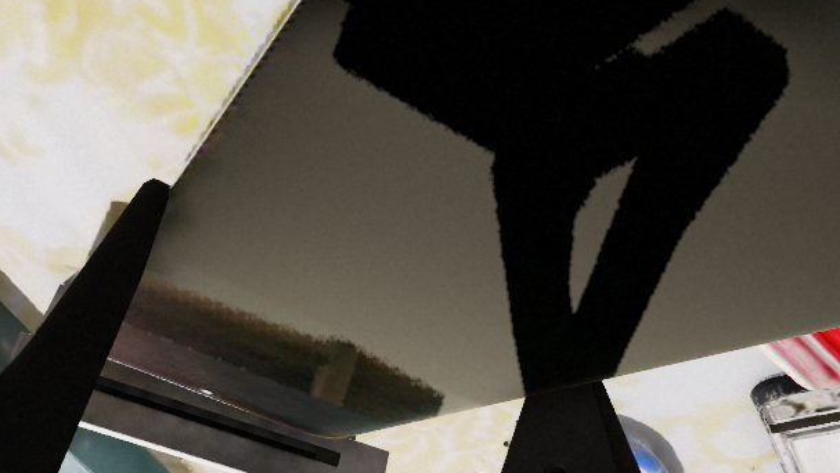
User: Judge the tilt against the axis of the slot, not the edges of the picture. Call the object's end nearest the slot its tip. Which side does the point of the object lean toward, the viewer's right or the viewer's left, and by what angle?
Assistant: The viewer's left, 8.4°

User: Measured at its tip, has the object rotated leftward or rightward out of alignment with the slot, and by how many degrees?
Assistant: Leftward, 8.4°

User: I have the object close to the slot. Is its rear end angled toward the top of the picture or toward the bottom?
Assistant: Top

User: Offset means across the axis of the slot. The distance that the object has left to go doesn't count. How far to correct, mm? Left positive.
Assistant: -3.4 mm

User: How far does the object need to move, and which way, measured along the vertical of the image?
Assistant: 6.4 mm toward the bottom

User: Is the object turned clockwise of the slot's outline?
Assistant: Yes.

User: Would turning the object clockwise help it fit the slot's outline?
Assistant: No.
